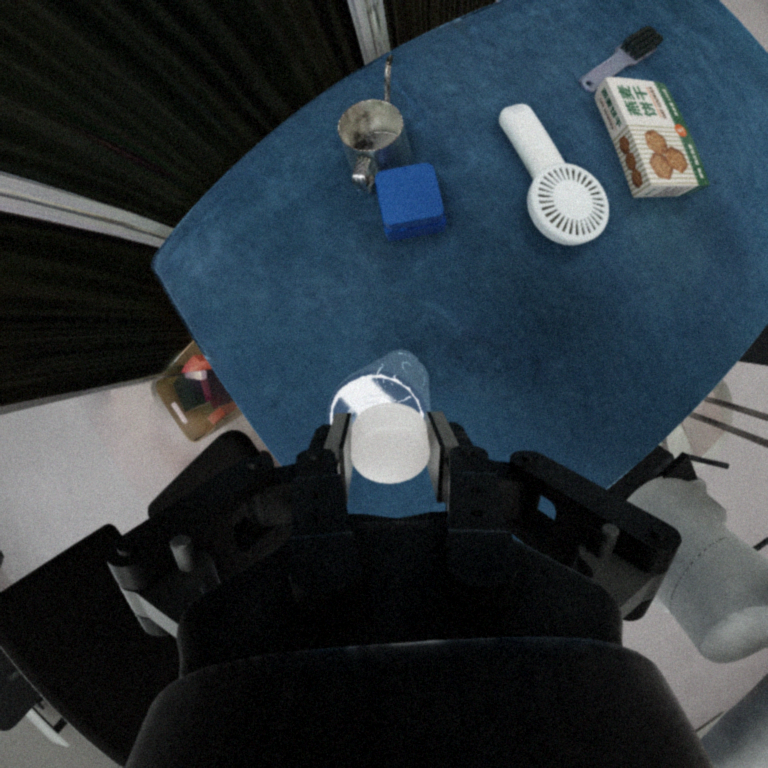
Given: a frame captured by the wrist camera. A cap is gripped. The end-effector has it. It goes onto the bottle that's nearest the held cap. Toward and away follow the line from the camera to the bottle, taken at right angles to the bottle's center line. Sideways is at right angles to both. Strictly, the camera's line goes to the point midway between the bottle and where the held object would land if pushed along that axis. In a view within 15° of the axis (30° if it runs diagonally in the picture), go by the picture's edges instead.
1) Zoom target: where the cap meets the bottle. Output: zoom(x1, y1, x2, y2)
zoom(310, 340, 480, 510)
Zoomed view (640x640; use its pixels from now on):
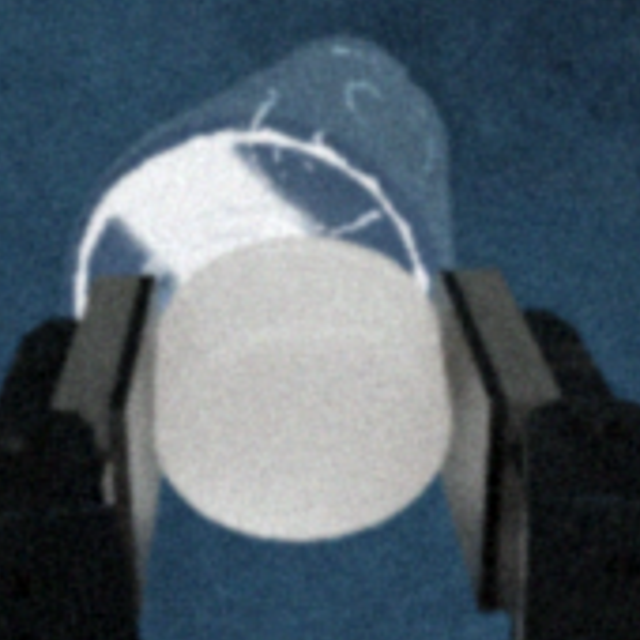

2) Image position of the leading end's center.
(297, 352)

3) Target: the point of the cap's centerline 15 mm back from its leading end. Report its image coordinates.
(303, 445)

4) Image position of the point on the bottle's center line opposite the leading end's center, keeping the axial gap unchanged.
(201, 396)

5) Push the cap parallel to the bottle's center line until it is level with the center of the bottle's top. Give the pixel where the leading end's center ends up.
(322, 288)

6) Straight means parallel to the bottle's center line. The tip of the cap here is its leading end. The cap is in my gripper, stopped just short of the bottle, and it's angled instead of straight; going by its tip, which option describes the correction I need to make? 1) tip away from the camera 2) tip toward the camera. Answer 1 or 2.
1

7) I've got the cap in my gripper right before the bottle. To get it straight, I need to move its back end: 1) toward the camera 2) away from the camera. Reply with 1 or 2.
1

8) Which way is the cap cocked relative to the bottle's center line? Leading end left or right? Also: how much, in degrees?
left, 17°

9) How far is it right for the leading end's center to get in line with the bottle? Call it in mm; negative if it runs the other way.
-7.6

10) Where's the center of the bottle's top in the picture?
(241, 326)

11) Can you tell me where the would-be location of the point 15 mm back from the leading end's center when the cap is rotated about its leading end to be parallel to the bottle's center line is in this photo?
(282, 392)

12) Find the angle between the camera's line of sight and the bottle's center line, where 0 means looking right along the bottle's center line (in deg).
17°

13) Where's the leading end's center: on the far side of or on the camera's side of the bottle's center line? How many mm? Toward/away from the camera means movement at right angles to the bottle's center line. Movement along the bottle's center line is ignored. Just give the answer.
camera's side, 9.6 mm
